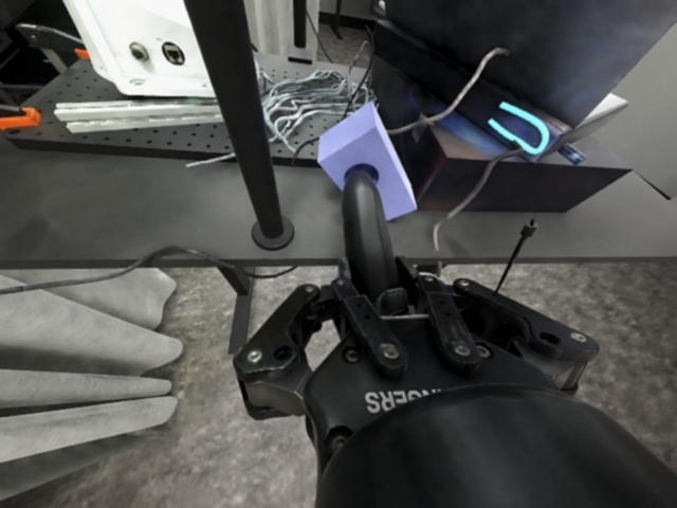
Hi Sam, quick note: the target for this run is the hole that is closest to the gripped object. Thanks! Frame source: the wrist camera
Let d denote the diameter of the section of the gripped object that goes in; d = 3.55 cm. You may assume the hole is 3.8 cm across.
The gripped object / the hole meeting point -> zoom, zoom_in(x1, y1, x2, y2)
zoom_in(270, 140, 450, 320)
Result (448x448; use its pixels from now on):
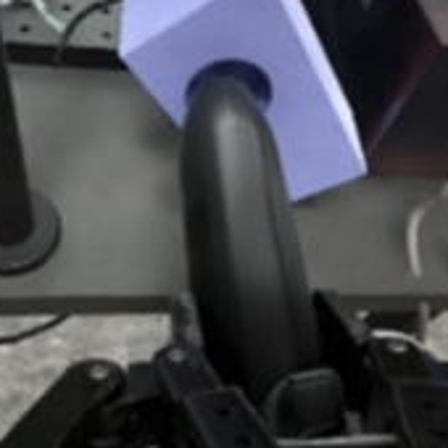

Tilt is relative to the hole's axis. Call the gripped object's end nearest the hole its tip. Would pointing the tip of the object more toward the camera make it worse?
Yes

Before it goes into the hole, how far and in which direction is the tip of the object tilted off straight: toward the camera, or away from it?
1.5° toward the camera

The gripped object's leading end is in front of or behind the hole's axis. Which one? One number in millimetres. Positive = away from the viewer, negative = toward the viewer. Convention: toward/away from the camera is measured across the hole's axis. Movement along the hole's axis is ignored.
-5.8

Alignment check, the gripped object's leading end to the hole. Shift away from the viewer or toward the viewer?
Away

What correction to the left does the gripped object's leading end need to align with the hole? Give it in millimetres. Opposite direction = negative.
-3.7

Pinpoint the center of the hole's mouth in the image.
(227, 97)

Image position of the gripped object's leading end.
(219, 99)

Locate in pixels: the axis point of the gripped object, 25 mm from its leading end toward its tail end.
(225, 143)

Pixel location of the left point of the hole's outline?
(184, 103)

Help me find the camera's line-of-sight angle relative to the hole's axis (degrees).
39.6°

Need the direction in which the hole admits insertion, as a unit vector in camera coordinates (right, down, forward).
[0.00, -0.86, 0.52]

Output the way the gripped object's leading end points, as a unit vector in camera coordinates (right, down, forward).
[-0.06, -0.86, 0.50]

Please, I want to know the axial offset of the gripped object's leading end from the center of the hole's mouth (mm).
7.7 mm

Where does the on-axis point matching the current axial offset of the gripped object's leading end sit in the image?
(228, 109)

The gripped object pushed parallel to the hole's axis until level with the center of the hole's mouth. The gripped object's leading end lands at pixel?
(218, 87)

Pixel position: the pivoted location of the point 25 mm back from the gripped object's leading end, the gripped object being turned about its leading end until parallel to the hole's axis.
(222, 142)
